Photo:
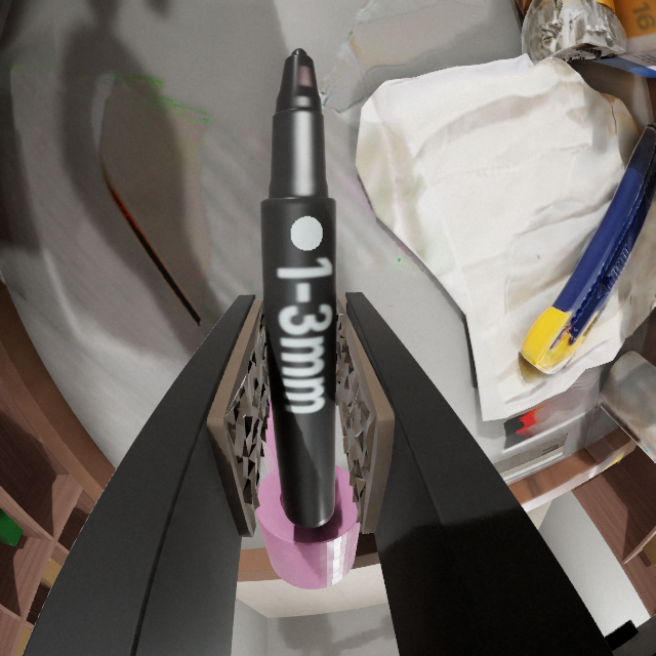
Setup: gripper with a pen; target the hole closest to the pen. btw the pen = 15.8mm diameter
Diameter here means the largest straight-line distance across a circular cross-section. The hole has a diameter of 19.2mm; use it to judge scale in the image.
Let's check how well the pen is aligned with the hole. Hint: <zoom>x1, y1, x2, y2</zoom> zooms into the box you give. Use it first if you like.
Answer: <zoom>200, 360, 460, 620</zoom>
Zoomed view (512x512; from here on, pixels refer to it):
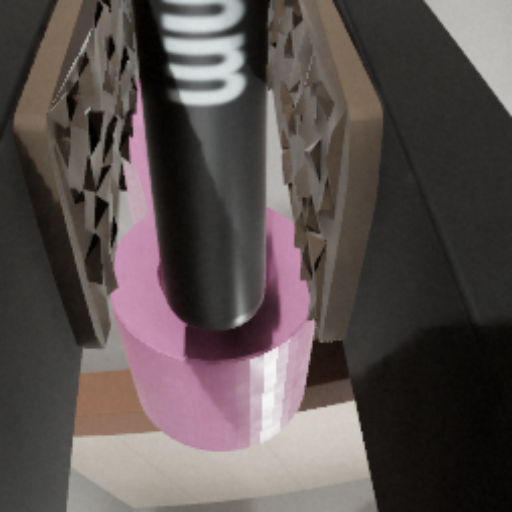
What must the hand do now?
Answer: Swing the pen's back end 6.2 degrees toward the viewer, pivoting on its leading end. Move the pen 7.5 mm away from the viewer. Then guide it straight in.
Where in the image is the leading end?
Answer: (215, 297)
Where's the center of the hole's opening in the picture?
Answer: (213, 271)
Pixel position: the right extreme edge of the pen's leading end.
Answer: (263, 295)
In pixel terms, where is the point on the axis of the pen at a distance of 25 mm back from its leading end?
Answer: (208, 182)
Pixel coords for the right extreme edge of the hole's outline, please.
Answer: (270, 267)
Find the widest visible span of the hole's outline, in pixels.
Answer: 113
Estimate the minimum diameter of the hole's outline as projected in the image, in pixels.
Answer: 88
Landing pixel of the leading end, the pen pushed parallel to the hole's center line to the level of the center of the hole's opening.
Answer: (215, 306)
